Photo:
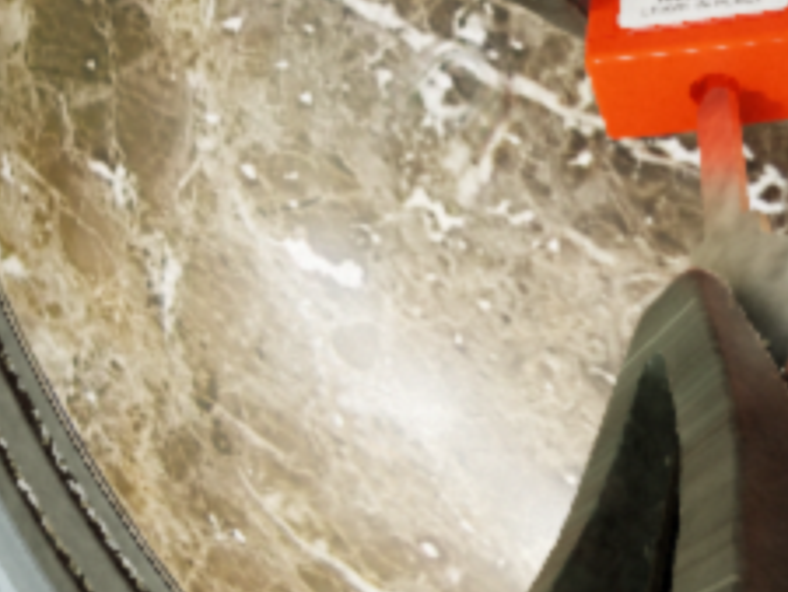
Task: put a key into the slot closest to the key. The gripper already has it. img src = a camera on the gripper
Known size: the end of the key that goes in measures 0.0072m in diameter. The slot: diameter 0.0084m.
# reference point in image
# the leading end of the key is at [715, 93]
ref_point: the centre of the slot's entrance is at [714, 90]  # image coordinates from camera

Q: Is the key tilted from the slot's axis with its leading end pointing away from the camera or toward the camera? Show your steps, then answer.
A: If it were straight, the key would be seen about 46° from end-on
It's seen about 40° from end-on
Its back end leans 46 - 40 = 6° toward the camera, so its leading end points away from the camera
Answer: Away
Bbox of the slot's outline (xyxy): [688, 72, 740, 108]
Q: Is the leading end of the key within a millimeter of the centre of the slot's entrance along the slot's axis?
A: Yes
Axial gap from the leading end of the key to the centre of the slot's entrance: 0.7 mm
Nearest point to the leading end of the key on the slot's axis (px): [714, 93]
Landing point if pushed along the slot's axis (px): [715, 89]
